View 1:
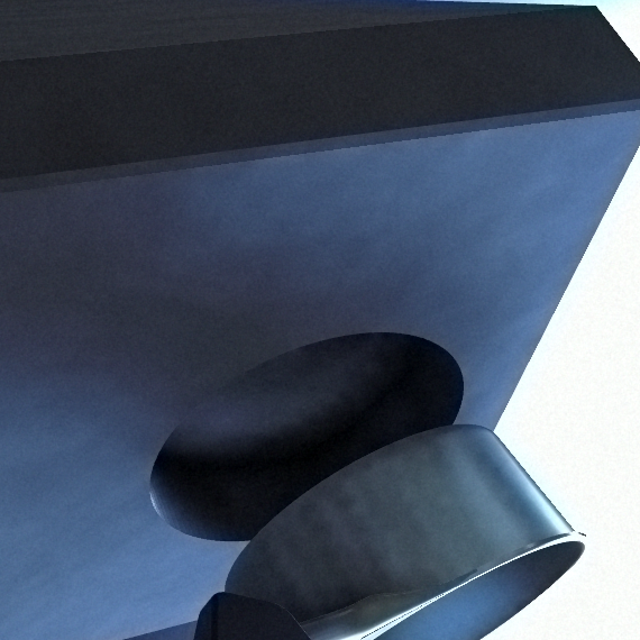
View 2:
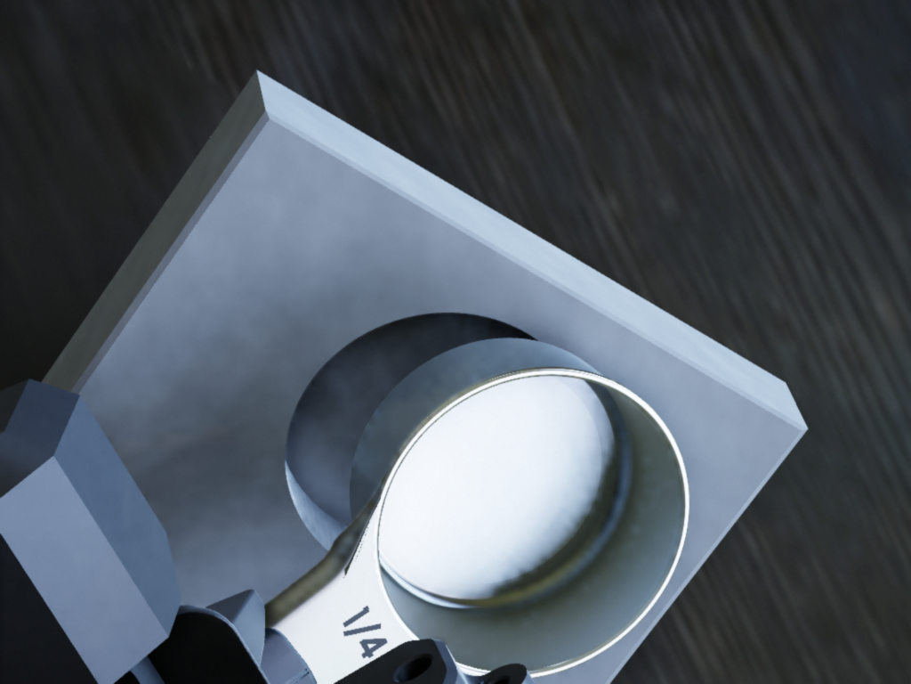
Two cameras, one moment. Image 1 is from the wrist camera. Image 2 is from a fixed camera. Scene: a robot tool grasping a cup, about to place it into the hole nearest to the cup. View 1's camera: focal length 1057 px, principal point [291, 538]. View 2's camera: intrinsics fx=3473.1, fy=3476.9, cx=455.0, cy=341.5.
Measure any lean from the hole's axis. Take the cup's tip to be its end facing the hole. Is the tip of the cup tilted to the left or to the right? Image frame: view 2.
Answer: The tip is tilted to the left.

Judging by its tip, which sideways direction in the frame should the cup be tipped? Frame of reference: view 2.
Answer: Right

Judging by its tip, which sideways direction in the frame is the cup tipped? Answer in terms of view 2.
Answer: Left

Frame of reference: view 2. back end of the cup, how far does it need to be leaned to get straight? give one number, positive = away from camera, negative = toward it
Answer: +3°

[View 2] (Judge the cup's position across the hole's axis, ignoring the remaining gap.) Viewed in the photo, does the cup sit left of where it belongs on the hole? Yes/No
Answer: No

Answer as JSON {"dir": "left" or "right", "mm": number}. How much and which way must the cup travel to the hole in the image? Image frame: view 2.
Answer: {"dir": "left", "mm": 7.9}
